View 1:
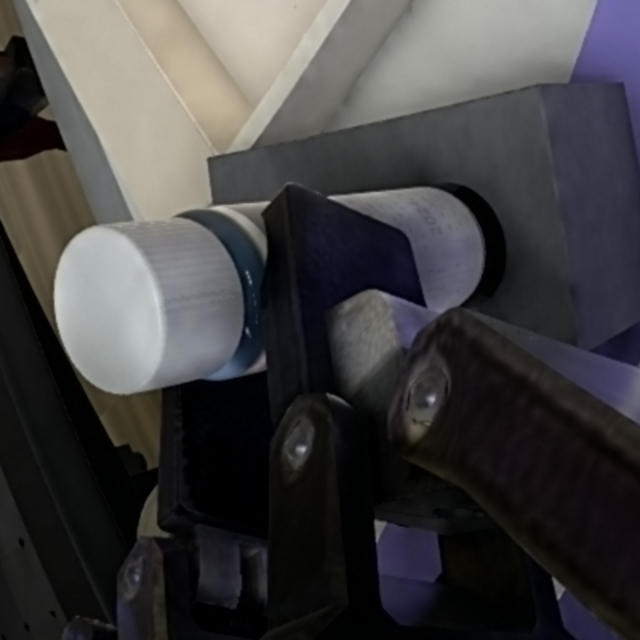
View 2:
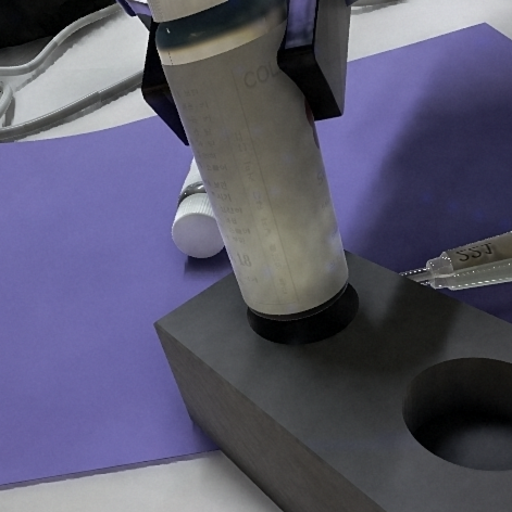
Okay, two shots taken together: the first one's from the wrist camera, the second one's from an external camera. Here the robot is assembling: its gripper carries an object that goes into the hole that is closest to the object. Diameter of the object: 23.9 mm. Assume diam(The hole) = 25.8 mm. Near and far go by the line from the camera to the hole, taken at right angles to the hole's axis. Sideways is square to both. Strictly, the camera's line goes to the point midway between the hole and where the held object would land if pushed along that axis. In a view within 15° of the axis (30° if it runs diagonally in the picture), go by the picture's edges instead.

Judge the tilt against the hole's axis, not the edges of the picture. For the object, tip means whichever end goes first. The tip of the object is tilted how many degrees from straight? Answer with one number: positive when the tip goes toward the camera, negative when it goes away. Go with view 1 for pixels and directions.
-6°
